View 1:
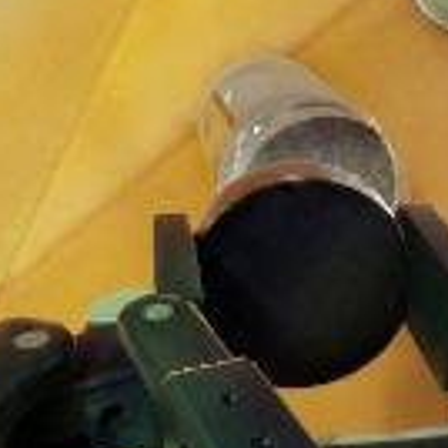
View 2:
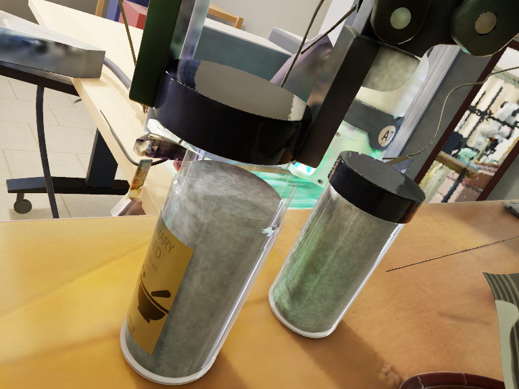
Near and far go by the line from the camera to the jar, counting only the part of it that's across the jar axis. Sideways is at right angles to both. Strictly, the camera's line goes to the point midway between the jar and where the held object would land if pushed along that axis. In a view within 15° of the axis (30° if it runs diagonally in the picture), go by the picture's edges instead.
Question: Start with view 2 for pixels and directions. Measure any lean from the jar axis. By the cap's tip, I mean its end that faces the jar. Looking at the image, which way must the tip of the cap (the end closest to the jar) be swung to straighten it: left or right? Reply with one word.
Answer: left

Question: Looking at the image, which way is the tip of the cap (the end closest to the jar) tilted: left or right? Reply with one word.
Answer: right

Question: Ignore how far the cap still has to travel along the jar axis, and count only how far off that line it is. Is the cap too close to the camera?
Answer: Yes.

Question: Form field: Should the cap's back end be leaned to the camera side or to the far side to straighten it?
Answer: The back end should be leaned 2° to the far side.

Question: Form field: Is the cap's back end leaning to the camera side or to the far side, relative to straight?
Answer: The back end leans 2° to the camera side.

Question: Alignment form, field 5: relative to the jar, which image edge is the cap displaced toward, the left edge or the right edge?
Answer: Left edge

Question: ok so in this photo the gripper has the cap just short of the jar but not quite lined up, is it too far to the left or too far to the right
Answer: too far to the left
